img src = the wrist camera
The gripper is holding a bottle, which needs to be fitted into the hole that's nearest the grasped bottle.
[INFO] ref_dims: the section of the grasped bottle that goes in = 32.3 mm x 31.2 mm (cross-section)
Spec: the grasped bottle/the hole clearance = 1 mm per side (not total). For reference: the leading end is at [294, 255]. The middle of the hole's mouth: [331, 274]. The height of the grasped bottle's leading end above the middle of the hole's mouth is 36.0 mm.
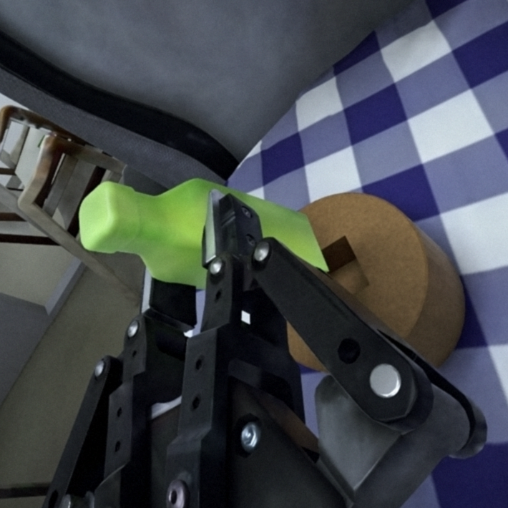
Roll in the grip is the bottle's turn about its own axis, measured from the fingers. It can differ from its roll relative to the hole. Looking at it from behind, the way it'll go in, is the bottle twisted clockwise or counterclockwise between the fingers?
clockwise

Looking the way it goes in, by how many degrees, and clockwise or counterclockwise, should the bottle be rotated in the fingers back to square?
It should be rotated 6° counterclockwise back to square.

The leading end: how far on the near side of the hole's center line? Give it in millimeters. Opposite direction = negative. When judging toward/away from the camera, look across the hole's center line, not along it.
0.9

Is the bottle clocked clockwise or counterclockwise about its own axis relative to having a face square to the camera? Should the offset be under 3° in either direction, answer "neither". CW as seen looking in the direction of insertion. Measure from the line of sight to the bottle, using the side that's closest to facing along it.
Counterclockwise

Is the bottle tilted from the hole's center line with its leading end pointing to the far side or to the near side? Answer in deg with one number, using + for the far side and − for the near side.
8

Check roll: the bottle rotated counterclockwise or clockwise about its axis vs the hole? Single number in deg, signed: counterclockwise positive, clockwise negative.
-7

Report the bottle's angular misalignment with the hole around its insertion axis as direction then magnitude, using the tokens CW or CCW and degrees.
CW 7

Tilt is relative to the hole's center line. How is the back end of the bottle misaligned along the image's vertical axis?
Tilted down

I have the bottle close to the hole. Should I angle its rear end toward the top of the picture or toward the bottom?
Top

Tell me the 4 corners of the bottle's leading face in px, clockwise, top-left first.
[262, 242], [307, 216], [330, 271], [280, 295]

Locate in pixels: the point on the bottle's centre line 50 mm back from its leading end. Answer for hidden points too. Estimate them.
[230, 243]

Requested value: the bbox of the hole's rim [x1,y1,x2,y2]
[297, 235, 370, 314]

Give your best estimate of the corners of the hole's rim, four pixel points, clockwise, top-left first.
[297, 264], [345, 235], [370, 284], [316, 314]

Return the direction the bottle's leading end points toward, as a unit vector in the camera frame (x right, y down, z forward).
[0.70, 0.24, 0.67]

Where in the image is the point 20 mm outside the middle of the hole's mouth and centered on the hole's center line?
[311, 262]

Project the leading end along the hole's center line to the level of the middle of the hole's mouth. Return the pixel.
[330, 277]

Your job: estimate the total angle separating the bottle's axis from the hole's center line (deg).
14°
